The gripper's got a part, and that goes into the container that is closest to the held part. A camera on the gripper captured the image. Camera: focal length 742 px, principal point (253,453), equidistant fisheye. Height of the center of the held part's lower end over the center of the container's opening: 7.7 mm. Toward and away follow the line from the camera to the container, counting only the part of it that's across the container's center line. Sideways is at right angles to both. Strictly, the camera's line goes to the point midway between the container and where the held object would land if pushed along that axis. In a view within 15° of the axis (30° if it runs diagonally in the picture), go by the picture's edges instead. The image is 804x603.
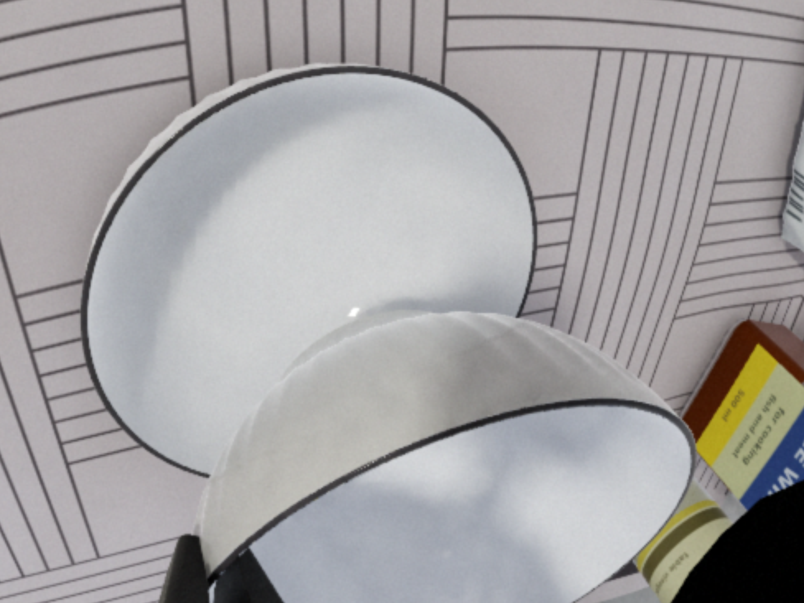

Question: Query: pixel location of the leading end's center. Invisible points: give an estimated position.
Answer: (375,390)
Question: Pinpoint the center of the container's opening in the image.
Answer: (330,307)
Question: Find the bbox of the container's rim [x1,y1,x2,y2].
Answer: [87, 74, 532, 480]
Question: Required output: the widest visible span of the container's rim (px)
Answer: 470
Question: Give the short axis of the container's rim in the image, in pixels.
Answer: 374
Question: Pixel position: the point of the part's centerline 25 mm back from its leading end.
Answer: (409,470)
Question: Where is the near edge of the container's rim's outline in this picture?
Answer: (201,121)
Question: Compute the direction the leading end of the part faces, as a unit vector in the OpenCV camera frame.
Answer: [-0.22, -0.78, 0.58]
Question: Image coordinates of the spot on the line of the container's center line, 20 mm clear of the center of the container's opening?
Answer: (363,356)
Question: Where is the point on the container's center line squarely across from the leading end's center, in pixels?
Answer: (342,325)
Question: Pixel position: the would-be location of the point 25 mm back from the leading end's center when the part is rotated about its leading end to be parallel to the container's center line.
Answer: (418,457)
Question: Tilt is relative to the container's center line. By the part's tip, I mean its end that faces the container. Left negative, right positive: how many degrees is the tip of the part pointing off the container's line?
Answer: 7.4°
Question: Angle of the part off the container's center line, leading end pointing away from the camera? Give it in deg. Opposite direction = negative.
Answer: -6.2
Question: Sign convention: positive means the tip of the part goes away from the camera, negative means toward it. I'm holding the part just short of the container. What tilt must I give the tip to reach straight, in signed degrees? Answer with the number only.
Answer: 6.2
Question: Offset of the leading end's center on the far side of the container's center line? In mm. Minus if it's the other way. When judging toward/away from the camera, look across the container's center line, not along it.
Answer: 24.2
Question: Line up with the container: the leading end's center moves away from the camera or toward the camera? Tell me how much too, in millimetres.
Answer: 24.2 mm toward
